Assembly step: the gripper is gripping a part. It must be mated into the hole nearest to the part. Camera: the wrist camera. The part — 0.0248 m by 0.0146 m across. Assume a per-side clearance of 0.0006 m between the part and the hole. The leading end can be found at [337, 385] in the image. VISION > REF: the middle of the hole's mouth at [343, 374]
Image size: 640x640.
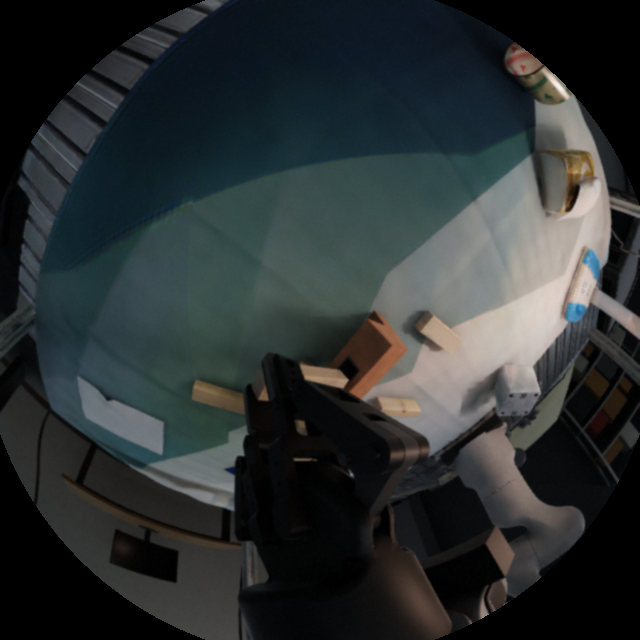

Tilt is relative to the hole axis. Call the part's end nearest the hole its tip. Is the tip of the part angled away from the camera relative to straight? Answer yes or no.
no
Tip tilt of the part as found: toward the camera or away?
As found, the tip is tilted 3° toward the camera.
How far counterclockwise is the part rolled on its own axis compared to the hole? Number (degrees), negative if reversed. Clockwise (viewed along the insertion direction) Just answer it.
9
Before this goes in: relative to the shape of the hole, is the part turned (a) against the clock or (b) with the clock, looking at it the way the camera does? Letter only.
a
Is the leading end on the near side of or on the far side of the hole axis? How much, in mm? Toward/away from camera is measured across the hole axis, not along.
far side, 3.8 mm
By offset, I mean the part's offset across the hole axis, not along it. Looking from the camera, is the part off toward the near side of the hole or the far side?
Far side
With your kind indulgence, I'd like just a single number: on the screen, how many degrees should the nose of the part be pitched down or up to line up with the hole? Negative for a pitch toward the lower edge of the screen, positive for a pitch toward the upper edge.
+2°
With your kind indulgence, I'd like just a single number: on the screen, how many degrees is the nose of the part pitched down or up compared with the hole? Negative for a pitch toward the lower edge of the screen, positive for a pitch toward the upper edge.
-2°
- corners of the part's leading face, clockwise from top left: [339, 369], [349, 380], [334, 401], [325, 390]
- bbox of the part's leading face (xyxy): [325, 369, 349, 401]
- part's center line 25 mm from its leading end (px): [316, 384]
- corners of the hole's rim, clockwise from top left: [347, 357], [357, 371], [339, 391], [330, 377]
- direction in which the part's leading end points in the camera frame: [0.71, 0.23, 0.66]
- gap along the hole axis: 4.2 mm
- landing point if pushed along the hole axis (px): [340, 385]
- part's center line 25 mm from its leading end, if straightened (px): [316, 385]
